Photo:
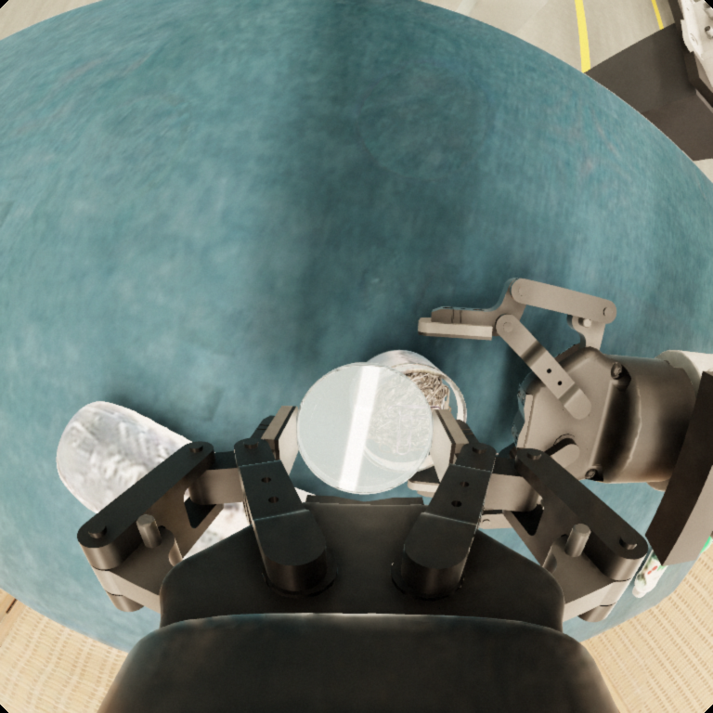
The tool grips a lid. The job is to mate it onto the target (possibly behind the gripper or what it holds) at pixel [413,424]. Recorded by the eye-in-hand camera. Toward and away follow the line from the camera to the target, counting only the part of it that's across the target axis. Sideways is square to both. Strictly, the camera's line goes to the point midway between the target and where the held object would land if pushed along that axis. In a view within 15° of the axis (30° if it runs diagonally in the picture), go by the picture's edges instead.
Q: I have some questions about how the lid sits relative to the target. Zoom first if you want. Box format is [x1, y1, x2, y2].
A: [180, 200, 570, 590]
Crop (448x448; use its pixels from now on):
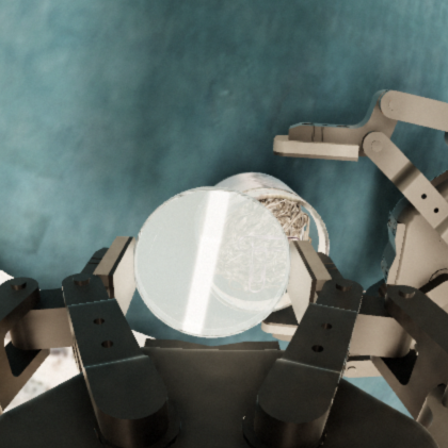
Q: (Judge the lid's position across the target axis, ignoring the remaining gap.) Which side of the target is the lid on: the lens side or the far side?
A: the lens side
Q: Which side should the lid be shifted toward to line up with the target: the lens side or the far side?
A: the far side
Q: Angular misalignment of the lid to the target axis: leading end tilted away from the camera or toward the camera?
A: Away
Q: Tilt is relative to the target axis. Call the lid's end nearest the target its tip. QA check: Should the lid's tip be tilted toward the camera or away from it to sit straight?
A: The tip should be tilted 10° toward the camera.
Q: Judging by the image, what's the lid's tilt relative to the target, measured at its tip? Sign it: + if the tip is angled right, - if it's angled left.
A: 4°
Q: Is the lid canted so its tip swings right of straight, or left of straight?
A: Right
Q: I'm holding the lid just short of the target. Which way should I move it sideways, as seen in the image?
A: Right.
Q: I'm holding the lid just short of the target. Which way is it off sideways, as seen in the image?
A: Left.
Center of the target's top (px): [267, 258]
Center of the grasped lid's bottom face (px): [212, 262]
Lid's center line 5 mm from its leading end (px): [211, 266]
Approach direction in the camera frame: [-0.10, -0.25, 0.96]
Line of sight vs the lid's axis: 19°
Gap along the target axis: 7 mm
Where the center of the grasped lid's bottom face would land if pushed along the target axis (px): [210, 255]
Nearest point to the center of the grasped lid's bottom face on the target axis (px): [271, 264]
